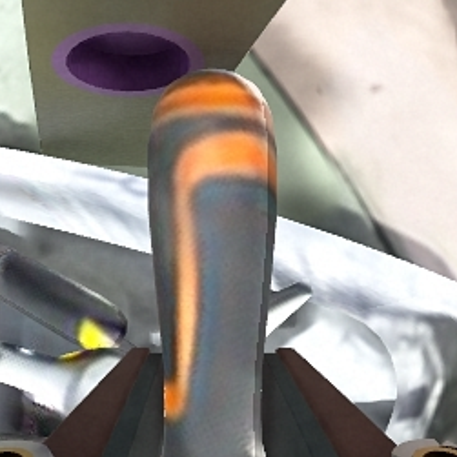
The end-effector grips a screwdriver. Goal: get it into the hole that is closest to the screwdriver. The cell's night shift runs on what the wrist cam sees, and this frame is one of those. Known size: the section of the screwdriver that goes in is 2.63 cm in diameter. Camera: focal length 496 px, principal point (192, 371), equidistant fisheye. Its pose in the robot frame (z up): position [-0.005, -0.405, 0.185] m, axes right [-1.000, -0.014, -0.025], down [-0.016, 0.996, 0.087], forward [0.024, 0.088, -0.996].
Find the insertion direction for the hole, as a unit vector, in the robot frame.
[0.00, -1.00, 0.00]

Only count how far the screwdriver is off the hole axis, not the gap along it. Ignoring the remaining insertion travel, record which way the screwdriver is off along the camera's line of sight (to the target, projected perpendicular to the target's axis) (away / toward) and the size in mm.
Toward, 2.1 mm

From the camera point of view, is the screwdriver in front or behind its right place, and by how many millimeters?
In front, 2.1 mm

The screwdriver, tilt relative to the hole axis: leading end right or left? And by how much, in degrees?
left, 1°

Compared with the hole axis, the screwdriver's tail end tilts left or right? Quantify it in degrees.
right, 1°

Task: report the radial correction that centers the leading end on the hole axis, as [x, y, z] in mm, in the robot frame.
[19.1, 0.0, -0.5]

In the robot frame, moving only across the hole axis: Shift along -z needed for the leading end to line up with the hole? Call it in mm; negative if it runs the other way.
0.5

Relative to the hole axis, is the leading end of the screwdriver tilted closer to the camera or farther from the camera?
closer

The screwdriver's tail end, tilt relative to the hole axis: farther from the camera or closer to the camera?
farther
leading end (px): (211, 77)
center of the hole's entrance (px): (128, 64)
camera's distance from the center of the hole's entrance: 12.2 cm
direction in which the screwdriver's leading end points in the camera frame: [0.00, -0.99, -0.15]
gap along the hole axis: 4.4 mm
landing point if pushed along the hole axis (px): (211, 61)
